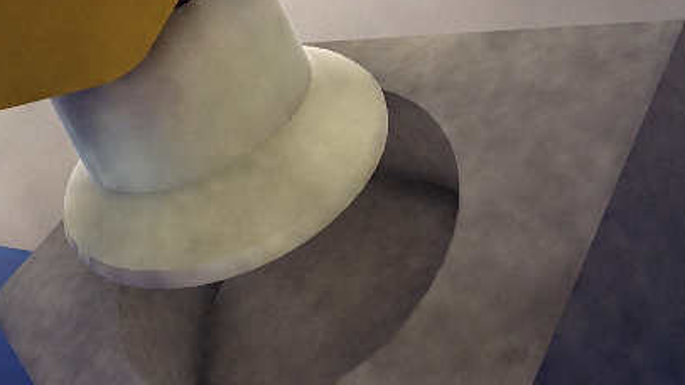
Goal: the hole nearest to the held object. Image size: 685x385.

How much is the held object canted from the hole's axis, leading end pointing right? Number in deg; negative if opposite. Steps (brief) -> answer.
Leading end at [215, 150]
20 mm back along its center line: [157, 37]
If it were straight, that would be at [132, 50]
The difference has a component of 27.3 px right
At about 7.24 px/mm, that's 27.3 / 7.24 = 3.8 mm
Its rear end leans asin(3.8 / 20) = 11° that way, so its leading end points left
Answer: -11
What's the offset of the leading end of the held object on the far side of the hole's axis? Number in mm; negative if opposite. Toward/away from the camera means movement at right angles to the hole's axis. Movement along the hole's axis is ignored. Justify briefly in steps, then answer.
Leading end at [215, 150], hole at [263, 215]
Gap along the axis ≈ 6.4 mm
Pushed straight in, it lands at [240, 180]
Its miss has a component of 41.7 px farther from the camera
Scale that way ≈ 4.27 px/mm
Offset = 41.7 / 4.27 = 9.8 mm
Answer: 9.8
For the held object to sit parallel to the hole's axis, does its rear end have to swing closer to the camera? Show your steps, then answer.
If it were straight, the held object would be seen about 61° from end-on
It's seen about 57° from end-on
Its rear end leans 61 - 57 = 4° closer to the camera, so its leading end points farther from the camera
Answer: no
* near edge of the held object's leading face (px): [297, 253]
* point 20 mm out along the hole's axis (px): [174, 108]
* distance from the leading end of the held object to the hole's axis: 9.8 mm
